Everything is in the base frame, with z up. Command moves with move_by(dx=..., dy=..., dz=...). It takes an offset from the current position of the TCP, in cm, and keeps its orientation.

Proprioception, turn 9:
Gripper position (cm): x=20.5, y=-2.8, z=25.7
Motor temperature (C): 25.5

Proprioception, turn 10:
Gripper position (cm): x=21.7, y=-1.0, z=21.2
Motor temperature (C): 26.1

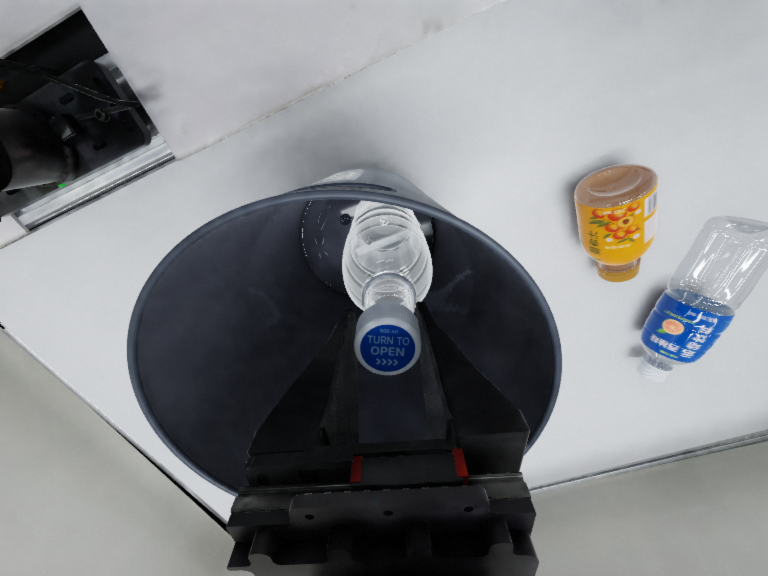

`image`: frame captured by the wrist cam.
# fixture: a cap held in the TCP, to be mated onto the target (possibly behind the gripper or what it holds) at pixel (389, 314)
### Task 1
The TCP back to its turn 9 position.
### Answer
move_by(dx=-1.2, dy=-1.8, dz=4.5)
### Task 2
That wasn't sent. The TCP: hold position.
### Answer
move_by(dx=0.0, dy=0.0, dz=0.0)
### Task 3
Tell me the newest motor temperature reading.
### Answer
26.1 C
